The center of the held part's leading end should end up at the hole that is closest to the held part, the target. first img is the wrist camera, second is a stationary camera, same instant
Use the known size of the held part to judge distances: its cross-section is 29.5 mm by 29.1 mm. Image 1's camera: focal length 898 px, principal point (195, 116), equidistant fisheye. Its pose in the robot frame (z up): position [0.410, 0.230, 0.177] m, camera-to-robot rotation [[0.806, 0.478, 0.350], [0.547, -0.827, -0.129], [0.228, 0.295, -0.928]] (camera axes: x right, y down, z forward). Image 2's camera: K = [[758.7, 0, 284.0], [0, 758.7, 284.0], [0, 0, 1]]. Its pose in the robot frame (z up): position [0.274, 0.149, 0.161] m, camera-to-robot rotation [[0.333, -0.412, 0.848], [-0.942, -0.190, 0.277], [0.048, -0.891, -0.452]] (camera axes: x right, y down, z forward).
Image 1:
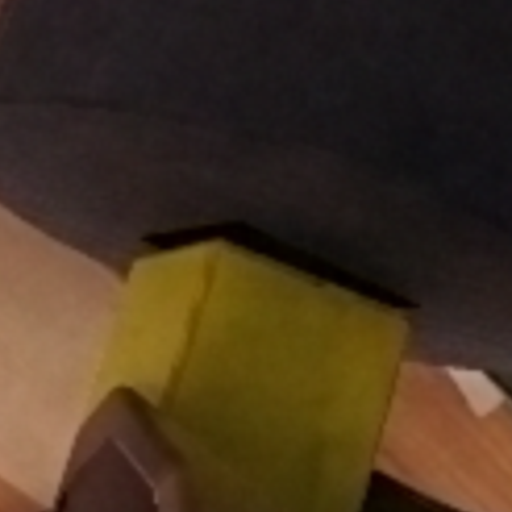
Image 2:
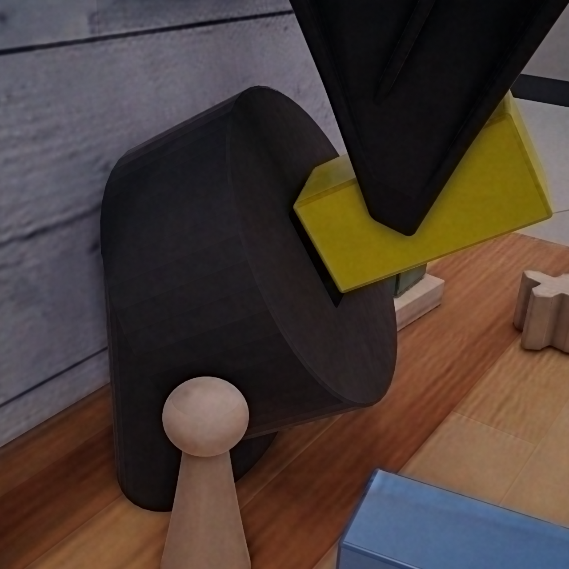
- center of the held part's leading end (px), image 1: (267, 284)
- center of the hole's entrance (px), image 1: (274, 272)
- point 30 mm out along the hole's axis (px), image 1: (205, 478)
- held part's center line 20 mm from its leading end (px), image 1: (223, 428)
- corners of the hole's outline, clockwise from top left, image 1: (136, 237), (239, 220), (425, 307), (299, 309)
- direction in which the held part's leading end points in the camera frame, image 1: [0.30, -0.89, 0.35]
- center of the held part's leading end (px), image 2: (325, 229)
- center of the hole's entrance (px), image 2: (325, 242)
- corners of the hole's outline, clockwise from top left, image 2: (315, 180), (357, 266), (336, 309), (287, 214)
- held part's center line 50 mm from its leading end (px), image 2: (492, 162)
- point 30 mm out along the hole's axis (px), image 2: (419, 206)
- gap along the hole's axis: 3.0 mm
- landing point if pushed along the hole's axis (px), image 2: (316, 233)
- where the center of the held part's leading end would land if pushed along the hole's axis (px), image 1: (274, 263)

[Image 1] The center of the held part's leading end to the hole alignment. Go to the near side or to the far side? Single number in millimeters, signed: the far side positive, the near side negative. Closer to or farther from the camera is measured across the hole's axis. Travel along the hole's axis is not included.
+5.1

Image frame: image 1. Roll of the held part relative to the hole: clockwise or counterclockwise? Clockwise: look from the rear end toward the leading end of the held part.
counterclockwise

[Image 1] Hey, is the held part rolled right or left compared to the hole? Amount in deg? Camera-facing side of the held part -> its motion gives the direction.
left, 5 degrees

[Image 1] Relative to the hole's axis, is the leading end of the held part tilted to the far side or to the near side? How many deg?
0 degrees

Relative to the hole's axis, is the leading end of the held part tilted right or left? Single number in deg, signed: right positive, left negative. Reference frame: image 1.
-1

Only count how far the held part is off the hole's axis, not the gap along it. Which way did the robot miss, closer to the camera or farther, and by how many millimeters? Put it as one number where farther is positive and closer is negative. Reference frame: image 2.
-3.9 mm

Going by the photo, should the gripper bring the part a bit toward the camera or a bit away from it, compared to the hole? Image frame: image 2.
A bit away from the camera, 3.9 mm.
